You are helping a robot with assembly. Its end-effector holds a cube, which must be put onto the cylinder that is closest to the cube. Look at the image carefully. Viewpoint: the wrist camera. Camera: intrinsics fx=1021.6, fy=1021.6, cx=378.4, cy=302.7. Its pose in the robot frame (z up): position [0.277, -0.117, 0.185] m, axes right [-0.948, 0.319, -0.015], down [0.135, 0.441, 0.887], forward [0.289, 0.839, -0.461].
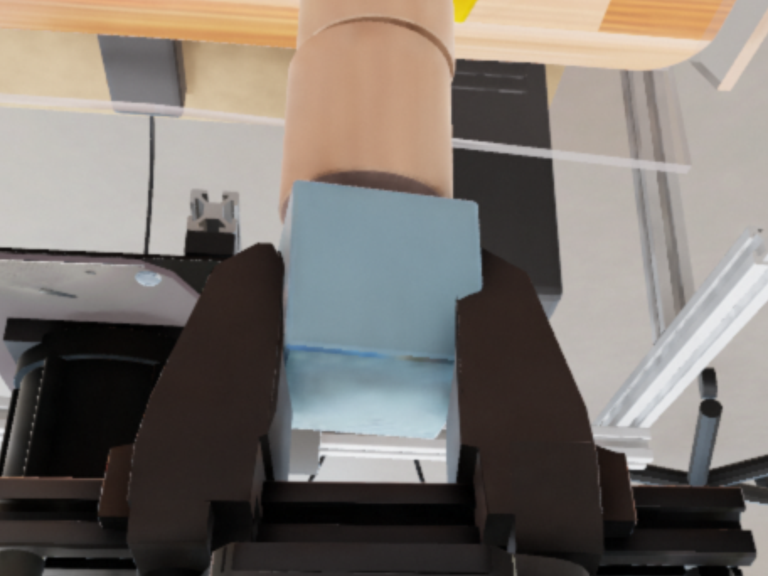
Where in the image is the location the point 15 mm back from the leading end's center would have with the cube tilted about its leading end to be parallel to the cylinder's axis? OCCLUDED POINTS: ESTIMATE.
(366, 320)
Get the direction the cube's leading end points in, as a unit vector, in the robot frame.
[0.02, 0.02, -1.00]
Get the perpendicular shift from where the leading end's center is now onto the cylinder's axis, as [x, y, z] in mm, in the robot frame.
[0.2, -1.0, 0.0]
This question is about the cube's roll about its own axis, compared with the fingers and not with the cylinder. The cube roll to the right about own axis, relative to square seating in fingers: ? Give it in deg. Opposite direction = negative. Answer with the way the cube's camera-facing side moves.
11
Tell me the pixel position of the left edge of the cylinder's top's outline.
(277, 217)
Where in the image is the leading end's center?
(368, 239)
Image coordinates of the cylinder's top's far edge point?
(365, 263)
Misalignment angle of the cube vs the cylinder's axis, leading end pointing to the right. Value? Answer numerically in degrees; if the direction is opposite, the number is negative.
0
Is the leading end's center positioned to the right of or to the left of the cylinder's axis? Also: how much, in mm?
Right, 0.5 mm
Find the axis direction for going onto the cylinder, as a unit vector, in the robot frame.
[0.00, 0.00, -1.00]
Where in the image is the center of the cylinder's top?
(365, 219)
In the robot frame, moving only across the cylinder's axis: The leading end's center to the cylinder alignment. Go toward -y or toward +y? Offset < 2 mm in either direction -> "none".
none
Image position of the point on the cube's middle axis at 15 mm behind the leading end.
(367, 319)
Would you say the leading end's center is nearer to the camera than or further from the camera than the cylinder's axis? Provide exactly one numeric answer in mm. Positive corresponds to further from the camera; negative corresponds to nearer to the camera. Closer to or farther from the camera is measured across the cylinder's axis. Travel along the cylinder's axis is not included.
0.8
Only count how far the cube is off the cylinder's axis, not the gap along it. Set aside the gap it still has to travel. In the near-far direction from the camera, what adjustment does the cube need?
Move it nearer the camera.
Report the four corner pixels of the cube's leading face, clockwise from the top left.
(293, 176), (478, 199), (431, 293), (271, 275)
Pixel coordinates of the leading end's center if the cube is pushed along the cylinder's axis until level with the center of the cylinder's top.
(369, 222)
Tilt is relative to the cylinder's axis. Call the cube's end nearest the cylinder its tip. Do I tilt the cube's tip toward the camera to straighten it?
Yes.
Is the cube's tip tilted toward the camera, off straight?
No.
